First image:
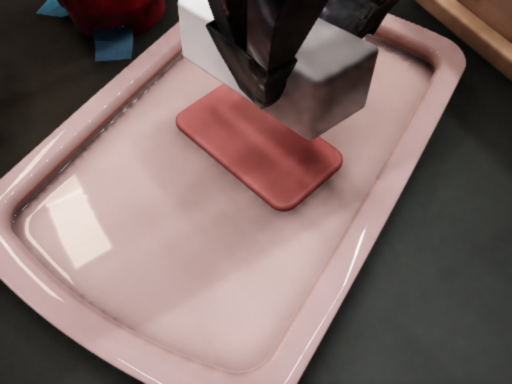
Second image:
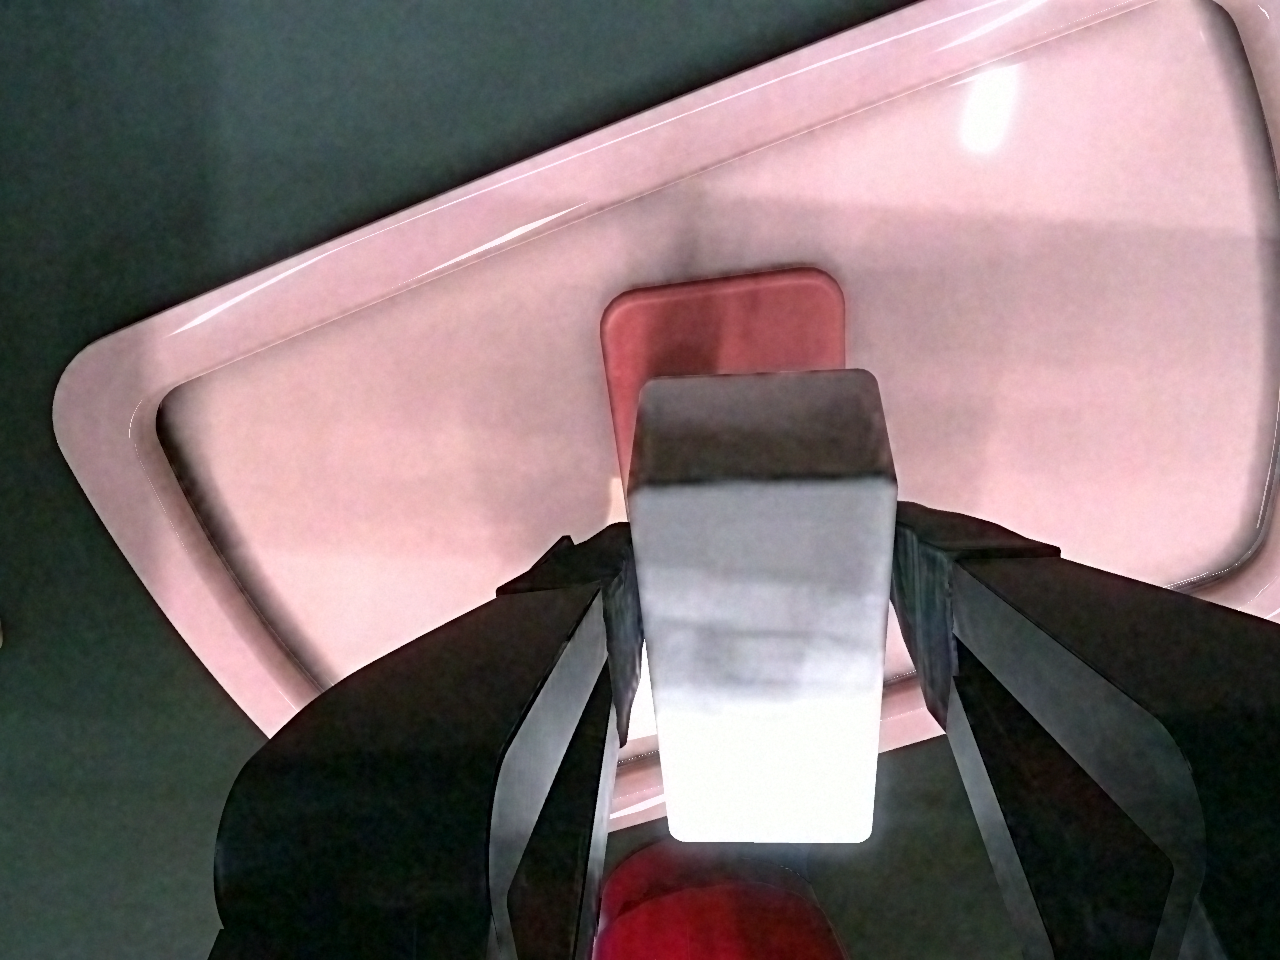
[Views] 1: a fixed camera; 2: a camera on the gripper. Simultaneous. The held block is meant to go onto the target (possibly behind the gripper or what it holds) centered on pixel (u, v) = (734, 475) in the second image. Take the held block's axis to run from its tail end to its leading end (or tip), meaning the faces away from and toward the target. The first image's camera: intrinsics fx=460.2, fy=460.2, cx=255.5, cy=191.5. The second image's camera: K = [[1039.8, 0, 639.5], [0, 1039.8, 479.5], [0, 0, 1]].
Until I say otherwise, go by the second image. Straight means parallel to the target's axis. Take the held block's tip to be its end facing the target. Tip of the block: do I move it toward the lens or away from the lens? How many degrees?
Away from the lens, 3.2°
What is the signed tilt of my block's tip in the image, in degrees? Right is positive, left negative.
8.1°
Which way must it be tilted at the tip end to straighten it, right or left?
left
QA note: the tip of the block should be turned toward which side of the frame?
Left
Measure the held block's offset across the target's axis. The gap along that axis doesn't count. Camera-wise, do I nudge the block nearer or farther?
farther
